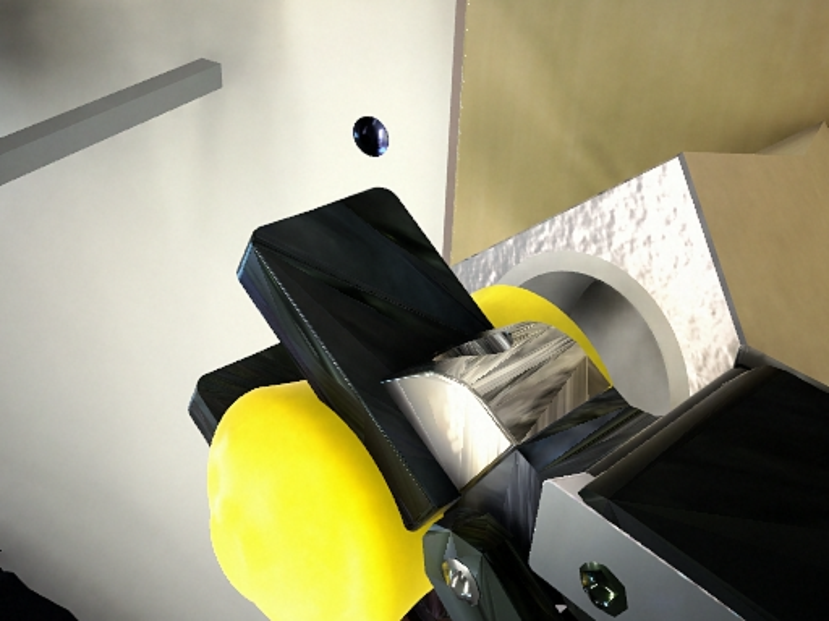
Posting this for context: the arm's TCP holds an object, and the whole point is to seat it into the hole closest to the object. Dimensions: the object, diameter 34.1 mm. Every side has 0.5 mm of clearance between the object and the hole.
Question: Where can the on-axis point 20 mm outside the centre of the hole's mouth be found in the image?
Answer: (476, 409)

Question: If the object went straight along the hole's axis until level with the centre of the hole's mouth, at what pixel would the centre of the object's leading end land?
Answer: (569, 386)

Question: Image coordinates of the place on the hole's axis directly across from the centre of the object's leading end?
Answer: (526, 396)

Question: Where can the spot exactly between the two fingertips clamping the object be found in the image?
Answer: (275, 298)

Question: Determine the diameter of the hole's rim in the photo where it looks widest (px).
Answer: 234 px

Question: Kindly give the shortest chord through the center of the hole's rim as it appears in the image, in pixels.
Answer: 181 px

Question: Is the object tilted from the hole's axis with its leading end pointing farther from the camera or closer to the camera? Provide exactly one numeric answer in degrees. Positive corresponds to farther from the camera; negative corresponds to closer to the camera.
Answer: -8

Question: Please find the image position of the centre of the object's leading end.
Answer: (529, 396)

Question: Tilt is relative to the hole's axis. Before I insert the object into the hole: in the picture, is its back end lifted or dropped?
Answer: Dropped

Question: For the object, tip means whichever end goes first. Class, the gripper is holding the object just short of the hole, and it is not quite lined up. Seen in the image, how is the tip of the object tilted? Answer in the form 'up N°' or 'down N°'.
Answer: up 11°

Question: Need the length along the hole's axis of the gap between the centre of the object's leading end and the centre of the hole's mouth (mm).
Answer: 9 mm

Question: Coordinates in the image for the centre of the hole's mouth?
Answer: (567, 386)

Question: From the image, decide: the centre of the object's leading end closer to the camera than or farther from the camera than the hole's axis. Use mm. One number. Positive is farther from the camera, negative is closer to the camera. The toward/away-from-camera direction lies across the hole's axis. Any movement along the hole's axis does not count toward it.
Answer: 0

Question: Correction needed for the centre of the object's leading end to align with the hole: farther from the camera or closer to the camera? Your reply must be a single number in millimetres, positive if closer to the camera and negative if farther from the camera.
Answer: 0

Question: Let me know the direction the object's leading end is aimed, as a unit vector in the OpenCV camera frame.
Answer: [0.76, -0.31, 0.57]

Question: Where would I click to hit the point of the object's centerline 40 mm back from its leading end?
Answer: (298, 521)

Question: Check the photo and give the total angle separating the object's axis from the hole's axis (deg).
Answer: 13°
